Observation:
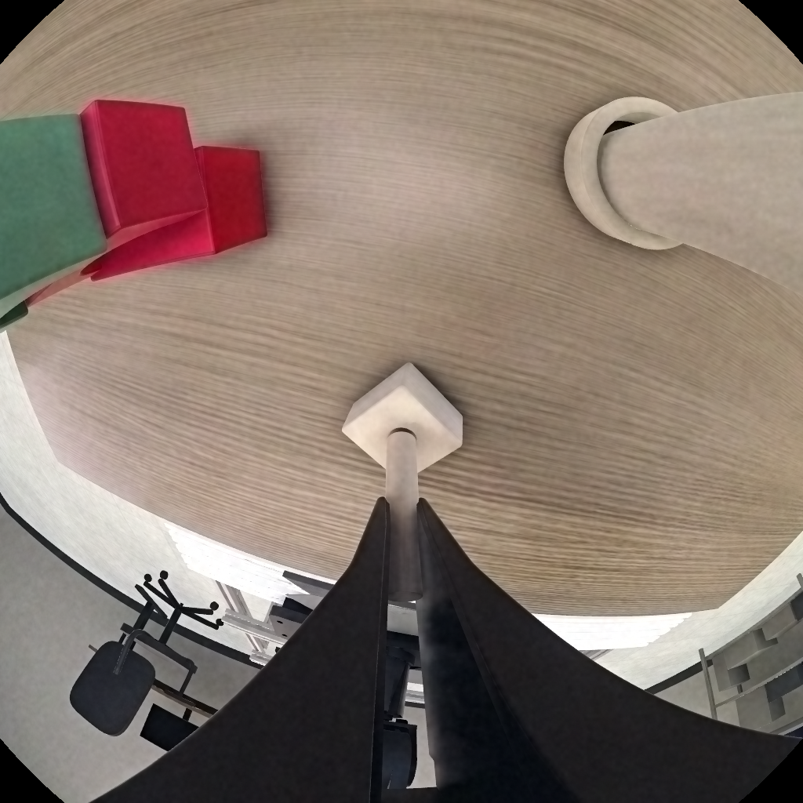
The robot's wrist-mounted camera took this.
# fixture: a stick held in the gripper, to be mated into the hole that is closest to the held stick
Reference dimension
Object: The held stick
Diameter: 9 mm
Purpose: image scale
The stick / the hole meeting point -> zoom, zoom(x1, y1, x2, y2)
zoom(340, 360, 500, 520)
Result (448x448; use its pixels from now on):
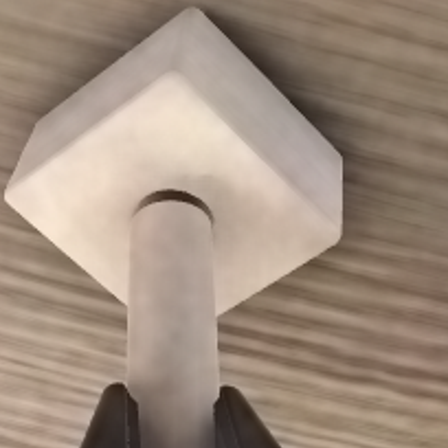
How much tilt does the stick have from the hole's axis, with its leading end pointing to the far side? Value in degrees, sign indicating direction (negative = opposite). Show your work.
If it were straight, the stick would be seen about 40° from end-on
It's seen about 49° from end-on
Its back end leans 49 - 40 = 9° to the far side, so its leading end points to the near side
So: -9
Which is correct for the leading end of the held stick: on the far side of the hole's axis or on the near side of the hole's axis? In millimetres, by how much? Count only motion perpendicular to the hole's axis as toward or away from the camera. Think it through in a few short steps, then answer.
Leading end at [170, 226], hole at [173, 224]
Gap along the axis ≈ 5.6 mm
Pushed straight in, it lands at [177, 195]
Its miss has a component of 29.4 px to the near side
Scale that way ≈ 6.72 px/mm
Offset = 29.4 / 6.72 = 4.4 mm
So: 4.4 mm to the near side
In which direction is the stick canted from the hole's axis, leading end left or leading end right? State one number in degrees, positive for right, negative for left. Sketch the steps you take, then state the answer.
Leading end at [170, 226]
20 mm back along its center line: [172, 380]
If it were straight, that would be at [139, 357]
The difference has a component of 38.7 px right
At about 10.42 px/mm, that's 38.7 / 10.42 = 3.7 mm
Its back end leans asin(3.7 / 20) = 11° that way, so its leading end points left
So: -11
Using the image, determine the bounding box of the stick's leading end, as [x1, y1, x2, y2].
[129, 198, 211, 252]
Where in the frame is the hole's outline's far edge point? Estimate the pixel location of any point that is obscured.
[166, 254]
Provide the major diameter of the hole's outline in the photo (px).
81
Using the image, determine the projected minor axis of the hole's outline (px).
62
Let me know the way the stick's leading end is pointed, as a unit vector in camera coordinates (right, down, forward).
[-0.01, -0.68, 0.73]
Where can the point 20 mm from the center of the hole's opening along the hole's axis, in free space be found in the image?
[145, 346]
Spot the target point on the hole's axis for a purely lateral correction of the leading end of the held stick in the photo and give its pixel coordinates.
[166, 255]
